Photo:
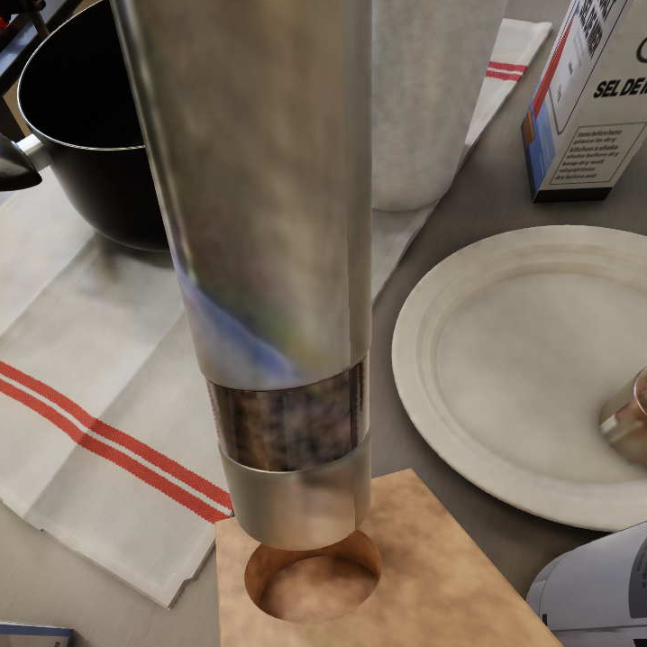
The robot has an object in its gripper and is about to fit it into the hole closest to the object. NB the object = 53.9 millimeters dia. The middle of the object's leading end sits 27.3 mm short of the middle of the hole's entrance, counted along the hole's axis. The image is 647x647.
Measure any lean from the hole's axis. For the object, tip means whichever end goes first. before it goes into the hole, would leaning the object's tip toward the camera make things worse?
no
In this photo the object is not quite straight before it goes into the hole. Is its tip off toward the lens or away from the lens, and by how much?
Away from the lens, 6°
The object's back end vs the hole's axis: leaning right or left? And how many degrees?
Right, 6°
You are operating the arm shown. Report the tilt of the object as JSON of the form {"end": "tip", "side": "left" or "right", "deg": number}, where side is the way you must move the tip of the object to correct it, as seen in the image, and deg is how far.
{"end": "tip", "side": "right", "deg": 6}
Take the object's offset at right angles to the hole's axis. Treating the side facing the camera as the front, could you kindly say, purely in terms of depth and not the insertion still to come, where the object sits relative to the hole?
Behind it
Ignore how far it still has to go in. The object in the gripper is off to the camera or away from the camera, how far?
Away from the camera, 7.7 mm.
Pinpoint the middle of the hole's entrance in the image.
(310, 565)
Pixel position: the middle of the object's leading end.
(300, 501)
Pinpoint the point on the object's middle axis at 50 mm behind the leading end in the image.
(287, 390)
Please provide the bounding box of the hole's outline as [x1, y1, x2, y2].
[244, 520, 381, 622]
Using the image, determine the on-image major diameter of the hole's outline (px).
139 px
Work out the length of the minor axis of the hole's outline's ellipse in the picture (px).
100 px
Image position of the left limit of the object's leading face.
(234, 512)
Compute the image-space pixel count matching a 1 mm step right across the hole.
2.4
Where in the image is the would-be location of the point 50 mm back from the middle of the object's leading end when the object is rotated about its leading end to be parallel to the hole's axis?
(271, 387)
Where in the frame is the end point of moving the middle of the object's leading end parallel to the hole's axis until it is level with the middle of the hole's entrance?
(313, 551)
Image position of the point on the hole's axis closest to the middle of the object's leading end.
(296, 514)
